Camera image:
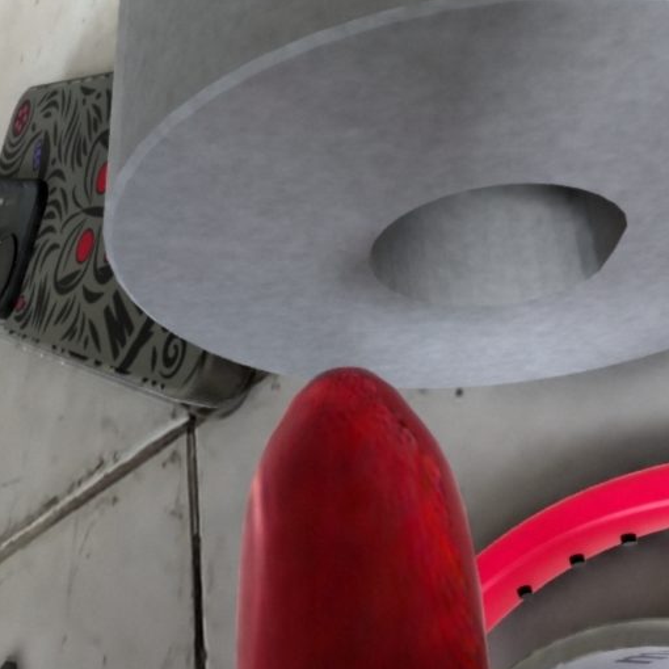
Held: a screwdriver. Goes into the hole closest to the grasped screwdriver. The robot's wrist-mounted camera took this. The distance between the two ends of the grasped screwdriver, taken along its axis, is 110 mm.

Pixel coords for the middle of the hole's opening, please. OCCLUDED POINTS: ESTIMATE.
(498,251)
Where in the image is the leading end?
(344,377)
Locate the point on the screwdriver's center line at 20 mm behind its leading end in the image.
(360,602)
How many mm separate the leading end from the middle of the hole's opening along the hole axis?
12.3 mm
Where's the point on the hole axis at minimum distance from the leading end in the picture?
(516,367)
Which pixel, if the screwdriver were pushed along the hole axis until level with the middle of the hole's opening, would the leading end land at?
(337,259)
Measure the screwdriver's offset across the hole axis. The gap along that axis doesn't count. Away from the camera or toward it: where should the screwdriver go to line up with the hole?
Away from it
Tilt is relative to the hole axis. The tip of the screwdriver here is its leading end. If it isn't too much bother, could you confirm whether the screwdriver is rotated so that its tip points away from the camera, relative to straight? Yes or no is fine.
Yes
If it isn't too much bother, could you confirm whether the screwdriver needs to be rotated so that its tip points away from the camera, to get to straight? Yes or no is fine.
No
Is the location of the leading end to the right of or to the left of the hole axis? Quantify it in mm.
left, 16.0 mm
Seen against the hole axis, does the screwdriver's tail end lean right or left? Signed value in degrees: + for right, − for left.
1
